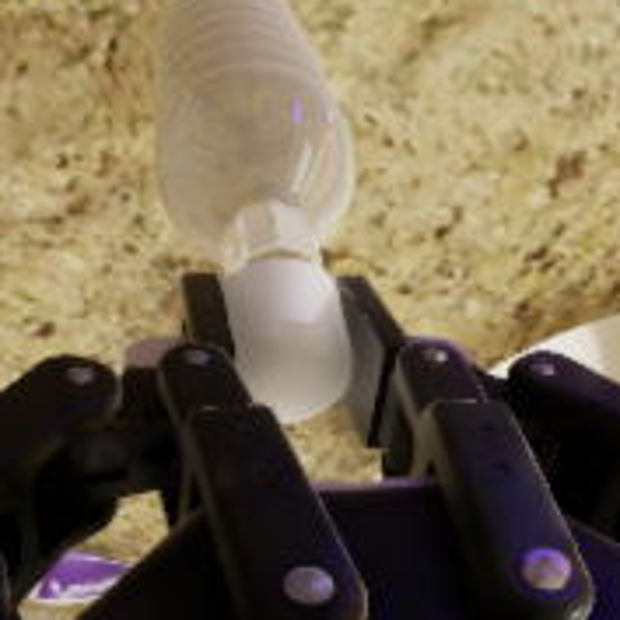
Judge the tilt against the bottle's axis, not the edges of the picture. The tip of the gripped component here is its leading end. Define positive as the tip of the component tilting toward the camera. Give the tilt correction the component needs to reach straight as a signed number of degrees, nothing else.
-7
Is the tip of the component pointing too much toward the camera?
Yes
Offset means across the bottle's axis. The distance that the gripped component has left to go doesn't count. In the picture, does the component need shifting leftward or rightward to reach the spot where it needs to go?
It needs shifting rightward.
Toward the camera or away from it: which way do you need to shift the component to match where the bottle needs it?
Away
